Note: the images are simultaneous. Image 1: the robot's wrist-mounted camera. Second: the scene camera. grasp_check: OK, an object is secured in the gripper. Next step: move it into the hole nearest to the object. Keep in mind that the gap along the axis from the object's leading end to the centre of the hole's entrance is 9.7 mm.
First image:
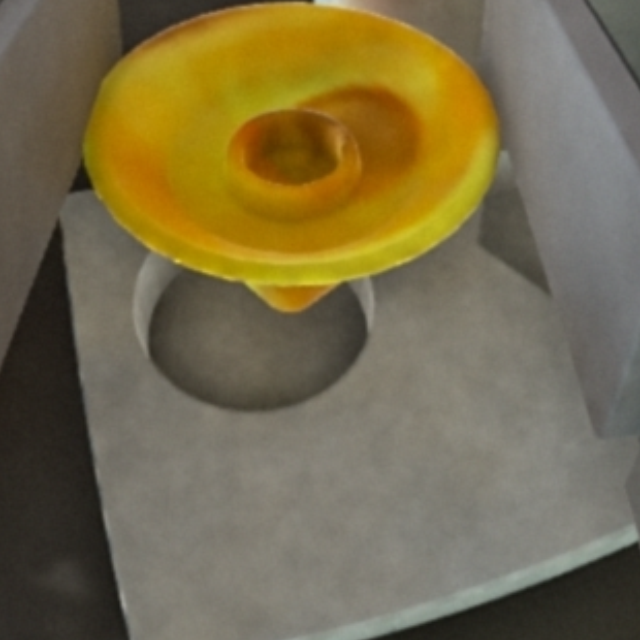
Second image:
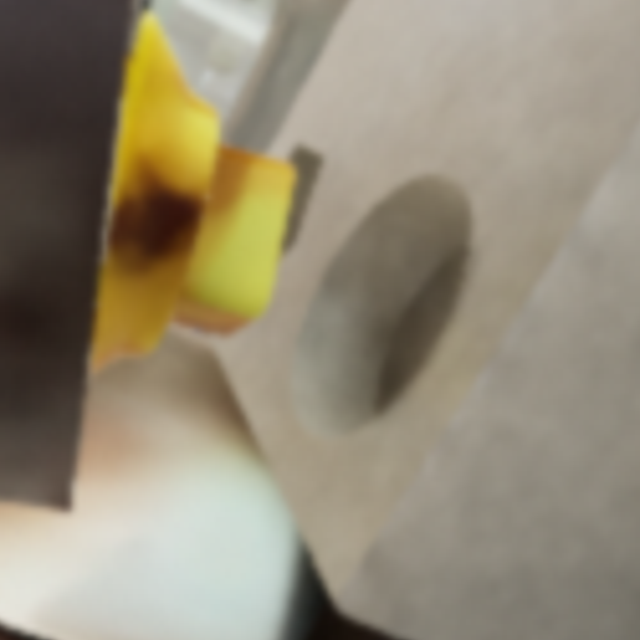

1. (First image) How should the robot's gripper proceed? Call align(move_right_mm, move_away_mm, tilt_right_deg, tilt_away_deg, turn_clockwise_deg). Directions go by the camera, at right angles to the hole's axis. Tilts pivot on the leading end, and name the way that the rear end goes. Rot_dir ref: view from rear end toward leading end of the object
align(-4.7, -1.9, -1, -11, 0)
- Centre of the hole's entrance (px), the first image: [252, 300]
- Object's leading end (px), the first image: [293, 240]
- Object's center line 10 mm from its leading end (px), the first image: [292, 171]
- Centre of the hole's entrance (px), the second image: [370, 303]
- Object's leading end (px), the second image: [261, 255]
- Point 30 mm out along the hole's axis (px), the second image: [74, 158]
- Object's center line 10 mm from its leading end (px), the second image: [160, 228]
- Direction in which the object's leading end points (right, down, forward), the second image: [0.96, 0.26, 0.05]
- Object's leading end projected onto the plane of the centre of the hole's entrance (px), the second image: [347, 297]
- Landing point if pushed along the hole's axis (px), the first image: [294, 282]
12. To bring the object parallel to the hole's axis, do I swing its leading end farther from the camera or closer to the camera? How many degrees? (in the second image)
5° farther
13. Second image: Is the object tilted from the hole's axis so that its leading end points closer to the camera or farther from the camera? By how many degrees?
5° closer
